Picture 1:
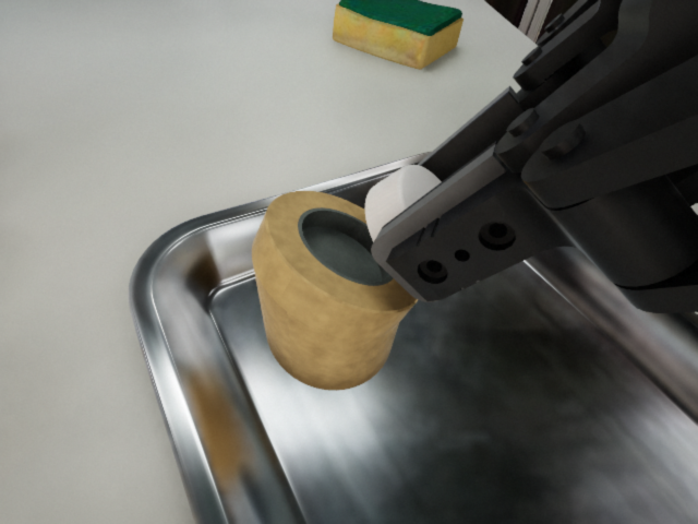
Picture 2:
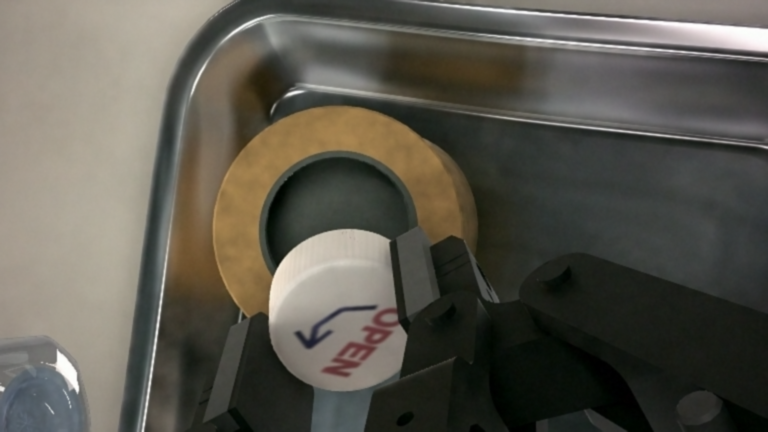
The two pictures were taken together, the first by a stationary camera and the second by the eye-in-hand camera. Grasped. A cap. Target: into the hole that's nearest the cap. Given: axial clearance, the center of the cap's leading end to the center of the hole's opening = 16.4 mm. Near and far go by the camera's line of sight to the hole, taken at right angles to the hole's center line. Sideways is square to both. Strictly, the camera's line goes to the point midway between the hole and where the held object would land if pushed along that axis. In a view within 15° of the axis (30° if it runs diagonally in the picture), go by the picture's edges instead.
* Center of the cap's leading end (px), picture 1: (403, 232)
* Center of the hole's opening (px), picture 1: (349, 243)
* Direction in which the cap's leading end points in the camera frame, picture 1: [-0.68, 0.36, 0.64]
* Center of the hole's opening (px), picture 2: (339, 231)
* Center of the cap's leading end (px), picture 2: (345, 296)
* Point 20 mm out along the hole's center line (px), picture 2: (341, 237)
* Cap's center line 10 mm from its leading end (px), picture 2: (348, 323)
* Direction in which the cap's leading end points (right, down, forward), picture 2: [-0.09, -0.45, 0.89]
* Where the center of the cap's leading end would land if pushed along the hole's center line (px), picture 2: (343, 286)
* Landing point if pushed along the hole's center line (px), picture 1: (375, 270)

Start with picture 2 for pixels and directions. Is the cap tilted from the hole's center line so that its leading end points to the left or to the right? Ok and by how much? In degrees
Left, 2 degrees

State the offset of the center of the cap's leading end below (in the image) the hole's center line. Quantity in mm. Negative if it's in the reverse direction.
+13

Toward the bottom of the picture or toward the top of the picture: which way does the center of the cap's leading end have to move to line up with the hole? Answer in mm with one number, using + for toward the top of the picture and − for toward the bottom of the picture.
+13

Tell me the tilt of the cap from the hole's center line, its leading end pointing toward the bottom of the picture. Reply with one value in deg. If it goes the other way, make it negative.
-24

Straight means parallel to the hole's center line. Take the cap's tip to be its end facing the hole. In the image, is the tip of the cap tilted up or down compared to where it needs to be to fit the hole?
up

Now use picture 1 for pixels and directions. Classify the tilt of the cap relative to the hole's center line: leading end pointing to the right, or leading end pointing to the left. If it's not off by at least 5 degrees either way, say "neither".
Left

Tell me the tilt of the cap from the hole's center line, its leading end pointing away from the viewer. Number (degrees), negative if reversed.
+10
